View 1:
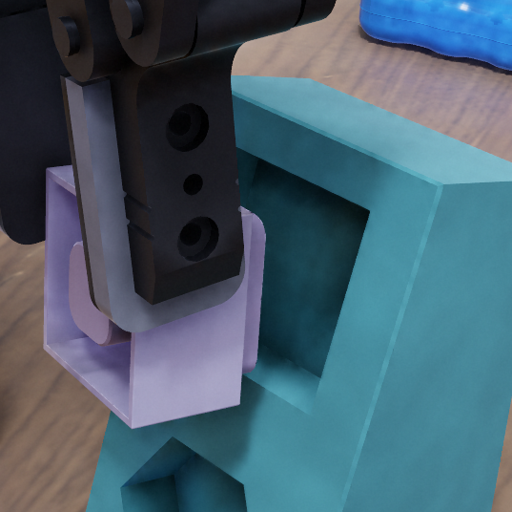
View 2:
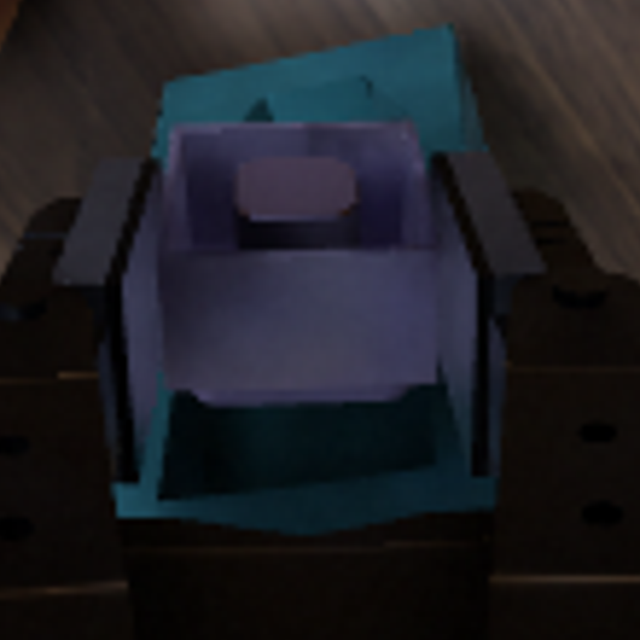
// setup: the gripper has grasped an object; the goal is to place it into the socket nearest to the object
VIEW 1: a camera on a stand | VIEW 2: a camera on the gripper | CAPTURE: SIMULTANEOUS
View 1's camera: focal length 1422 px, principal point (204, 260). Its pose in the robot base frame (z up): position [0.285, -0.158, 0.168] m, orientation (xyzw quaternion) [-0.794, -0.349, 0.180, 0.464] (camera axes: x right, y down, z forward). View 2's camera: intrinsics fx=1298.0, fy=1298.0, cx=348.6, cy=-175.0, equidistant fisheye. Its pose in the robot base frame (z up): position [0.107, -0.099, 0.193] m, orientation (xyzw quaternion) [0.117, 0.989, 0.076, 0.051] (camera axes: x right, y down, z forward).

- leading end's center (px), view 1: (218, 272)
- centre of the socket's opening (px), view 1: (258, 271)
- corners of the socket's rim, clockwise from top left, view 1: (210, 134), (370, 210), (309, 415), (161, 324)
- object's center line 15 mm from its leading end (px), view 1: (137, 285)
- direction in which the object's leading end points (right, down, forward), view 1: [0.86, -0.14, 0.49]
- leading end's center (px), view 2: (300, 339)
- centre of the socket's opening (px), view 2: (297, 380)
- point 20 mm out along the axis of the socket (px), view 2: (252, 279)
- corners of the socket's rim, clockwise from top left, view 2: (185, 304), (425, 265), (435, 466), (156, 501)
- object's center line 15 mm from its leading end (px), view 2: (297, 244)
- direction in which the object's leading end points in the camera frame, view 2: [0.01, 0.97, 0.25]
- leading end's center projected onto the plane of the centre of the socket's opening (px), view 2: (315, 374)
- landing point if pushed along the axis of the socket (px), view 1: (247, 269)
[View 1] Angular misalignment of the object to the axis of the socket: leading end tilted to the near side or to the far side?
near side
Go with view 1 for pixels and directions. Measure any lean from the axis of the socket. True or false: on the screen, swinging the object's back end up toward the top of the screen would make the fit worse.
False
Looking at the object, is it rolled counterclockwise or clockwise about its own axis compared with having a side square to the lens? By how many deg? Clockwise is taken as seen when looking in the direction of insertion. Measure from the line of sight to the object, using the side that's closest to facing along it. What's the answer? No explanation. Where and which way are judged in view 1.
25° clockwise
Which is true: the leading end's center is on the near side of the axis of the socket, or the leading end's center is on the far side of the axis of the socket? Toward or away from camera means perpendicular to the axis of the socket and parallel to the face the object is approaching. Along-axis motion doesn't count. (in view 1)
far side
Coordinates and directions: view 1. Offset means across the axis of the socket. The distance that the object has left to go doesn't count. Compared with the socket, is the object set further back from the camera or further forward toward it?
Further back
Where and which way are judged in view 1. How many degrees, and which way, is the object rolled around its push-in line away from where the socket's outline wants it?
5° counterclockwise.
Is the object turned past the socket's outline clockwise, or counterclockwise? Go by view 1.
counterclockwise
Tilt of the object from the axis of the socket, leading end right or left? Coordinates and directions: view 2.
left
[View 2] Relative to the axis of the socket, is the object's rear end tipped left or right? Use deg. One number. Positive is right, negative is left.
17
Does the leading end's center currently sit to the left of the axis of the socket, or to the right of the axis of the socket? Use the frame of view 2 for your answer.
right
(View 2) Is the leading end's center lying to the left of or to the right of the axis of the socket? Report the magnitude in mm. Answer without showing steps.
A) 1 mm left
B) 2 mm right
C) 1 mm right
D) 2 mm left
B
